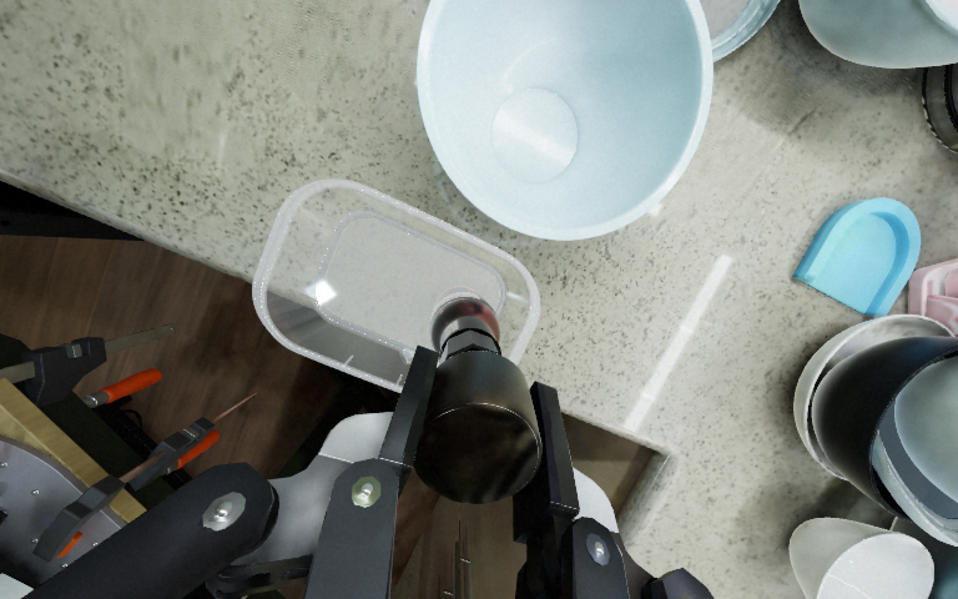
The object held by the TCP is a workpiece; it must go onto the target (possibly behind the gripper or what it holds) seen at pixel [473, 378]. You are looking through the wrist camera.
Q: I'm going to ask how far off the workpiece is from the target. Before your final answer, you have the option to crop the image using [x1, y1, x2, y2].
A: [370, 280, 590, 500]
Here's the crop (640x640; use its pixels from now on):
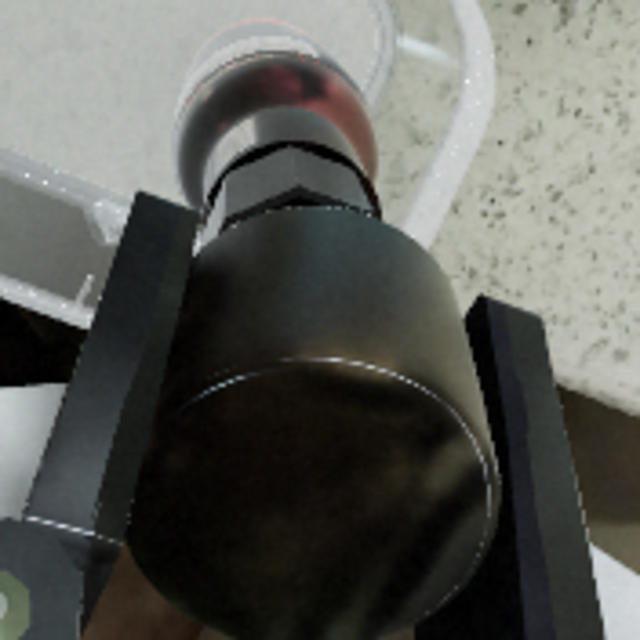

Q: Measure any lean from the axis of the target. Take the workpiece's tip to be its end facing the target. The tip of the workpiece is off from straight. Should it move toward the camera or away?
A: away

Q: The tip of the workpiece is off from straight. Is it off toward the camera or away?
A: toward

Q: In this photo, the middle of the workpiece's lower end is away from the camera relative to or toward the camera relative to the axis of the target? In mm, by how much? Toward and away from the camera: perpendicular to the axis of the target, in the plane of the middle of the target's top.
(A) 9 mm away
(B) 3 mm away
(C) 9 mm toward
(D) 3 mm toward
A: D

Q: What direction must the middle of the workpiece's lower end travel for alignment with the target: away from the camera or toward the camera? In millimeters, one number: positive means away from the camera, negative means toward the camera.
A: 3
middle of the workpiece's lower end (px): (312, 335)
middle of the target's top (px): (300, 286)
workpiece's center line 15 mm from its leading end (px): (311, 431)
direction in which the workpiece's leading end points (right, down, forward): [0.00, -0.33, 0.95]
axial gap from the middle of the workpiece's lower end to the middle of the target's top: 21 mm
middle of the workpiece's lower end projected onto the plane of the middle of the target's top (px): (300, 265)
